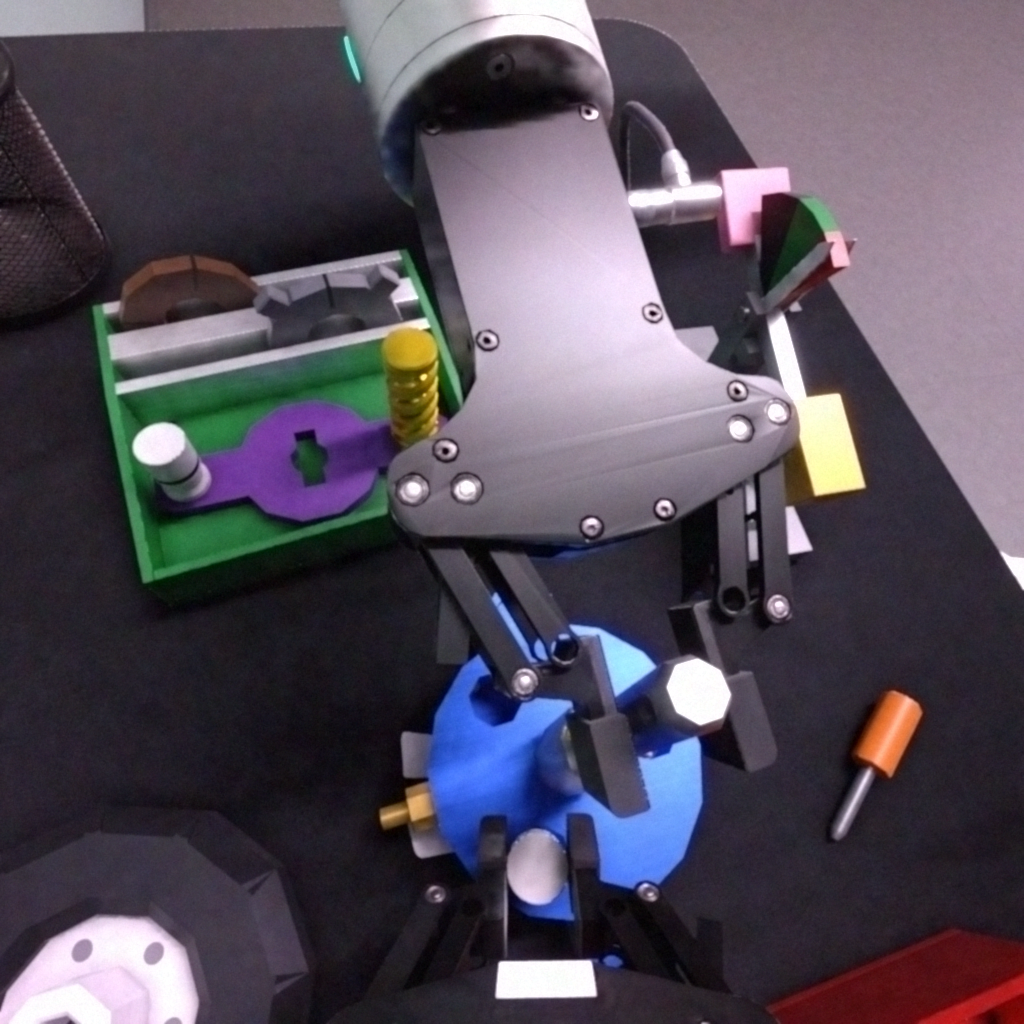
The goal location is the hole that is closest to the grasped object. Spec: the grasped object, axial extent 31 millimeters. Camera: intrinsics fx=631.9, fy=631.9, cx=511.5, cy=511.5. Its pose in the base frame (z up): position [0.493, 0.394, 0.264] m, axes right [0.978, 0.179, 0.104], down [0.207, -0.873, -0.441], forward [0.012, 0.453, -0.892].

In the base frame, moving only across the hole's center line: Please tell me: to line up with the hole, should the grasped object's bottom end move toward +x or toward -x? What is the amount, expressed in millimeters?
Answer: +x, 2 mm
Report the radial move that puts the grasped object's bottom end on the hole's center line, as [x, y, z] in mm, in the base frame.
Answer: [2.0, 0.7, 0.0]
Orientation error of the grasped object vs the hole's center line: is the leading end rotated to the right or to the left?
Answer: Right
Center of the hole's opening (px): (541,857)
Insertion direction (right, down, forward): [-0.10, 0.44, 0.89]
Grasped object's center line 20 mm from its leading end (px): (537,864)
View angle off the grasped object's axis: 4.1°
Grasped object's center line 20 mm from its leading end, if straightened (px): (545,862)
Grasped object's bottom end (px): (536,859)
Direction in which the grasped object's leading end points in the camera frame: [0.03, 0.42, 0.91]
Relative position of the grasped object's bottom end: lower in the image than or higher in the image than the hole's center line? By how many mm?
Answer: 0 mm
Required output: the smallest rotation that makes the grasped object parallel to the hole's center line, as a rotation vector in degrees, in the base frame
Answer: [-3, 7, 0]
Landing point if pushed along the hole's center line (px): (535,858)
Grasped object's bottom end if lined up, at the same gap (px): (542,858)
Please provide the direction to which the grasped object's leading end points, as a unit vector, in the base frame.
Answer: [0.12, 0.05, -0.99]
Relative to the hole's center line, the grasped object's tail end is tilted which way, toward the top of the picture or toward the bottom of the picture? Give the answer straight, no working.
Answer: Down
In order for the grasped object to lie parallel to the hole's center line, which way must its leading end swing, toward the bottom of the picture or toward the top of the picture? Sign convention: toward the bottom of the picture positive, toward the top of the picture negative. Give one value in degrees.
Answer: 1.6
